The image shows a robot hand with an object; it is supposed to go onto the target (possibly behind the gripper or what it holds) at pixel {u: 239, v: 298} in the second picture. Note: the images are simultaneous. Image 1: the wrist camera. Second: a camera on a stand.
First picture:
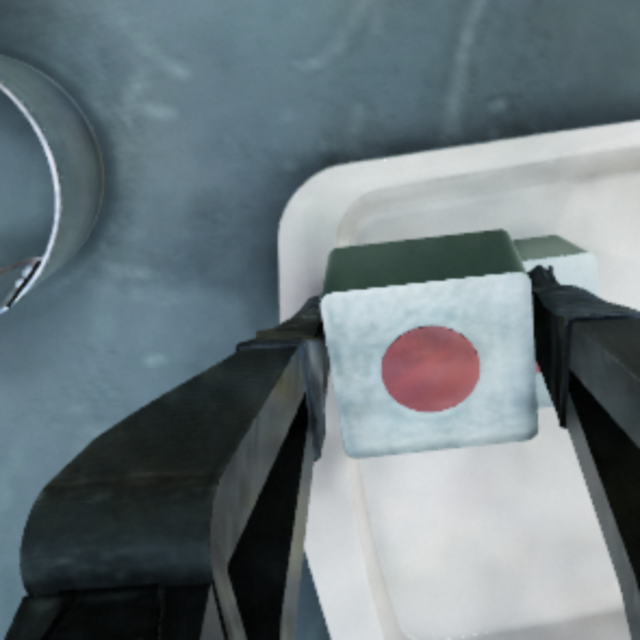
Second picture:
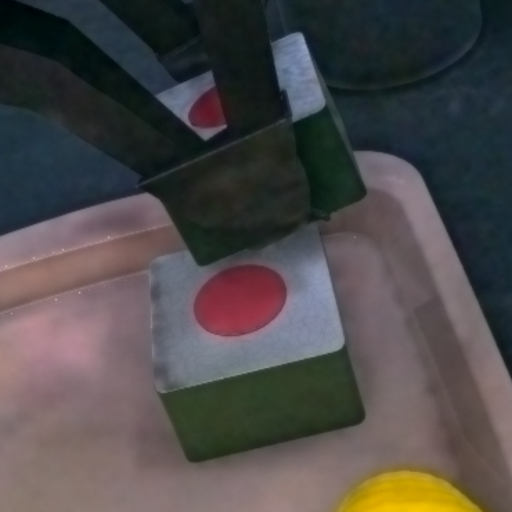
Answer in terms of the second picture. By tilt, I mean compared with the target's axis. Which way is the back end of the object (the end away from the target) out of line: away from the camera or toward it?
Away from the camera
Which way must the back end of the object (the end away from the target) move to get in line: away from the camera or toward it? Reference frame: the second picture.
Toward it
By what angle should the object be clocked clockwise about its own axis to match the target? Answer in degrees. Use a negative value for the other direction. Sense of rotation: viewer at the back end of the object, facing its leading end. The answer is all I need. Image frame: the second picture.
2
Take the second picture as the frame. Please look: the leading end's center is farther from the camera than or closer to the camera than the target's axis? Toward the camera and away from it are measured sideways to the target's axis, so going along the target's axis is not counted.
farther
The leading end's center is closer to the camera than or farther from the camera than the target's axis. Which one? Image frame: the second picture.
farther
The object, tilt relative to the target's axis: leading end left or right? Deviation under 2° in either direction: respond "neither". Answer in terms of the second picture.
right
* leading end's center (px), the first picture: (426, 315)
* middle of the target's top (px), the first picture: (524, 339)
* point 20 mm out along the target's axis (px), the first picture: (555, 372)
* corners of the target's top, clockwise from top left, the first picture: (437, 272), (599, 251), (604, 401), (450, 425)
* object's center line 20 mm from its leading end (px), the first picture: (433, 365)
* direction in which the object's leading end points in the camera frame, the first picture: [-0.02, -0.36, 0.93]
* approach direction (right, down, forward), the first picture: [-0.14, -0.19, 0.97]
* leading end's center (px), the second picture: (273, 187)
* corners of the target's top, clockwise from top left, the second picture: (147, 256), (316, 214), (347, 346), (151, 393)
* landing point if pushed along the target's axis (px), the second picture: (279, 209)
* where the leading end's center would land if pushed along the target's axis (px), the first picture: (421, 306)
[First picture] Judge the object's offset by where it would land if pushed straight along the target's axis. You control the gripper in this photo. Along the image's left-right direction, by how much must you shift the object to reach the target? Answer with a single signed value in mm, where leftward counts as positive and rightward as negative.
-23.8 mm
